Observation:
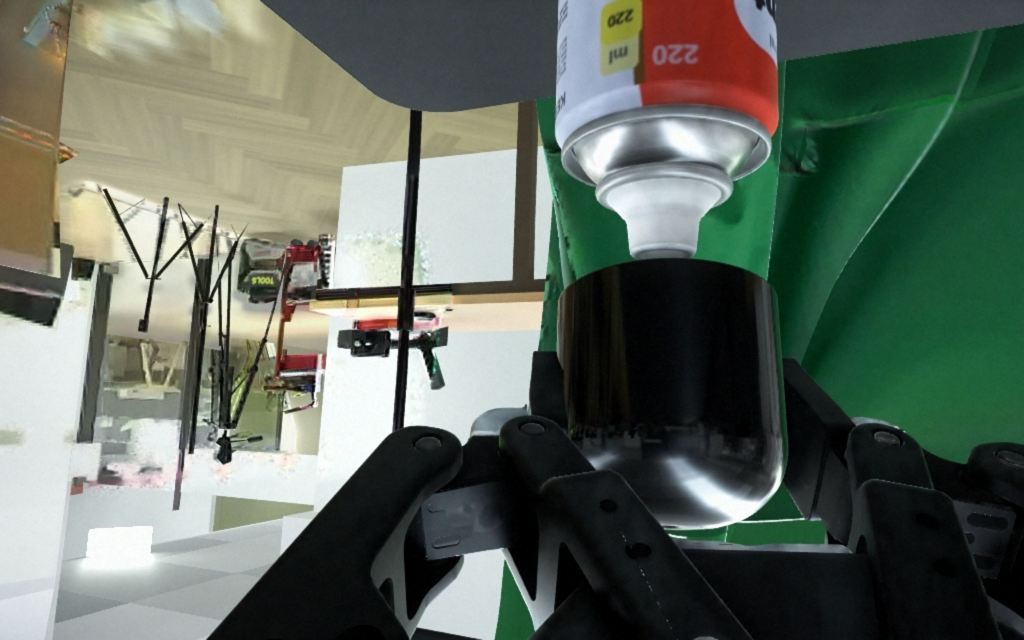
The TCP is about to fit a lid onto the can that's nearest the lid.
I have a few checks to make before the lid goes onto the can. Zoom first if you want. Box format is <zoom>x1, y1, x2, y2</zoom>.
<zoom>510, 190, 840, 520</zoom>
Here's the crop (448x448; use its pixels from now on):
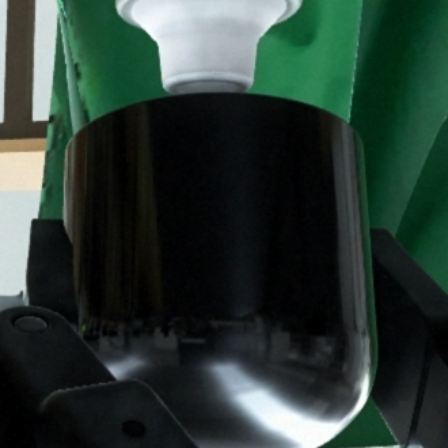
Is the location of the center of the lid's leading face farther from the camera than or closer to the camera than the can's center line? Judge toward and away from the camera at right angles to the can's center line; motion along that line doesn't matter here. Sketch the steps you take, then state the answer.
Leading end at (209, 160), can at (207, 89)
Gap along the axis ≈ 10.9 mm
Pushed straight on, it lands at (209, 102)
Its miss has a component of 13.1 px farther from the camera
Scale that way ≈ 1.27 px/mm
Offset = 13.1 / 1.27 = 10.3 mm
So: farther
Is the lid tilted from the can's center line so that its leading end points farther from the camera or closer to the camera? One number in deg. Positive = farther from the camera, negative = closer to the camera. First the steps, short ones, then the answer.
If it were straight, the lid would be seen about 81° from end-on
It's seen about 66° from end-on
Its tail end leans 81 - 66 = 15° closer to the camera, so its leading end points farther from the camera
So: 15
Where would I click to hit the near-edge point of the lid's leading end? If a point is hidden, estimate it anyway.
(208, 91)
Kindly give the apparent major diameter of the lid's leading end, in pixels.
298 px
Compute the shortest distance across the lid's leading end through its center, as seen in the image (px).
120 px
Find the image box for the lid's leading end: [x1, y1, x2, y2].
[65, 91, 363, 211]
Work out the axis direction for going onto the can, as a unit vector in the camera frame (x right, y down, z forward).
[0.03, -0.99, 0.14]
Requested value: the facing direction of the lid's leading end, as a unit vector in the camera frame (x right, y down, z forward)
[0.07, -0.92, 0.39]
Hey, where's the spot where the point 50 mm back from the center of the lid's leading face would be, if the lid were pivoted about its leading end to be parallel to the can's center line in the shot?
(209, 437)
